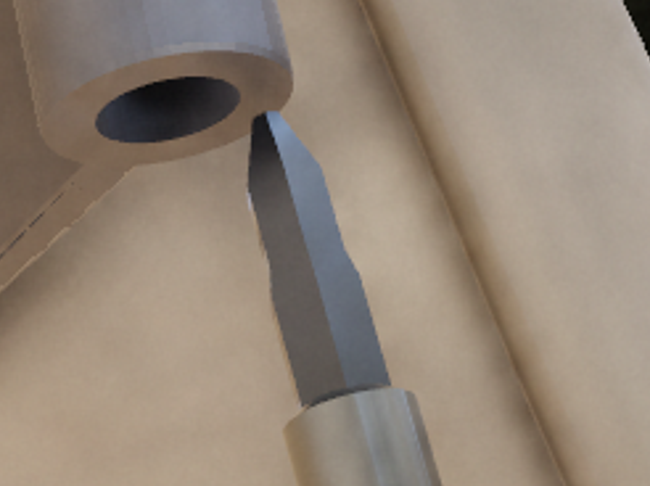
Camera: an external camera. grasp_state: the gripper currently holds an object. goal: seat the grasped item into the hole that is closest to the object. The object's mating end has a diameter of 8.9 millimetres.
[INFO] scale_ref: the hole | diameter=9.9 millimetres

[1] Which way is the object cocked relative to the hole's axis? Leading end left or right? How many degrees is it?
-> Left, 3°
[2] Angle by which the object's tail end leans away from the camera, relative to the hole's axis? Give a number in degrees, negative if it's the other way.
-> 0
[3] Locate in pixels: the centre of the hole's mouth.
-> [167, 110]
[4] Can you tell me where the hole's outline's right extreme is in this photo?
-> [240, 94]
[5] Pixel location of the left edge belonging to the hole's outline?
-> [95, 127]
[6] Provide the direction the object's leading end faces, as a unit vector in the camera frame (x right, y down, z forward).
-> [-0.22, -0.91, 0.35]
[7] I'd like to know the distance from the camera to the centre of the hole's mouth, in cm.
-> 19.9 cm
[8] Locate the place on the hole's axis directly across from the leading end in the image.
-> [172, 135]
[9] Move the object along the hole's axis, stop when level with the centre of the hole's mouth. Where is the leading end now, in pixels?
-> [259, 93]
